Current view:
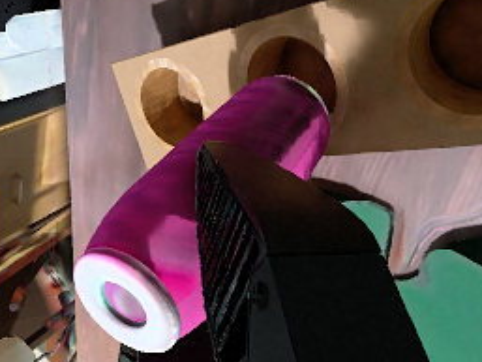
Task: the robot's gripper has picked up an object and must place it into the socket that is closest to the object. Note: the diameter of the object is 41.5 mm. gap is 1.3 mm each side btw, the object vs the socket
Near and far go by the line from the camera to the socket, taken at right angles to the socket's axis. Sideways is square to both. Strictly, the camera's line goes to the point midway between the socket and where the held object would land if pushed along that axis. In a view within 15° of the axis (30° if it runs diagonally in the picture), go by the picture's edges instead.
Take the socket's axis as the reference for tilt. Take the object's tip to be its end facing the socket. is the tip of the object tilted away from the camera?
yes

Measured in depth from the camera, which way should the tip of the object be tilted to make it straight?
Toward the camera

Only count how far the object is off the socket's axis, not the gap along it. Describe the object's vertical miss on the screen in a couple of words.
Too far down

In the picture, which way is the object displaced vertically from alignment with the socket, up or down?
Down

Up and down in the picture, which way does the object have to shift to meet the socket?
Up

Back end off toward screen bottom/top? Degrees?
Toward screen bottom, 8.9°

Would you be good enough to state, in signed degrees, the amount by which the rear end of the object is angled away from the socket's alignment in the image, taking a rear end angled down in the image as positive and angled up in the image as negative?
+8.9°

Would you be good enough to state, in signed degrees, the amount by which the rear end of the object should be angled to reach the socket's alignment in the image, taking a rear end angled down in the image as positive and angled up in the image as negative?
-8.9°
